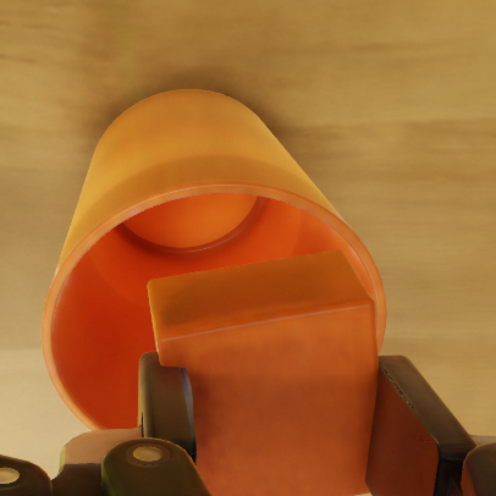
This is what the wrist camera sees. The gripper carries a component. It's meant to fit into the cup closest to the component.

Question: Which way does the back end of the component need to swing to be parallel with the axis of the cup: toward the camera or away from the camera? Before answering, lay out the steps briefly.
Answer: If it were straight, the component would be seen about 37° from end-on
It's seen about 25° from end-on
Its back end leans 37 - 25 = 12° toward the camera, so its leading end points away from the camera
Final answer: away

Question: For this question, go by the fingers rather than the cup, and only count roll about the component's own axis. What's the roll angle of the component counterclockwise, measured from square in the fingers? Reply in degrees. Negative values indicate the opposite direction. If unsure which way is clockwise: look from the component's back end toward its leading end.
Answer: 10

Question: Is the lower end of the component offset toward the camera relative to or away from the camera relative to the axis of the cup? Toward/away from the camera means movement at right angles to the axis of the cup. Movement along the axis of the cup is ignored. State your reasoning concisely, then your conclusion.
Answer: Leading end at (253, 350), cup at (213, 338)
Gap along the axis ≈ 24.1 mm
Pushed straight in, it lands at (238, 285)
Its miss has a component of 47.3 px toward the camera
Scale that way ≈ 3.74 px/mm
Offset = 47.3 / 3.74 = 12.6 mm
Final answer: toward

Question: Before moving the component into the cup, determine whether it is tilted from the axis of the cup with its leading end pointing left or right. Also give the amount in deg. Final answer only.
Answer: left, 2°
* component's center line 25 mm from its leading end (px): (273, 408)
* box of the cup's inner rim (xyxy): [52, 193, 375, 459]
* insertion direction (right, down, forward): [-0.01, -0.57, 0.82]
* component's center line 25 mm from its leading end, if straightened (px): (272, 434)
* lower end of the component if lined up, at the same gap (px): (225, 406)
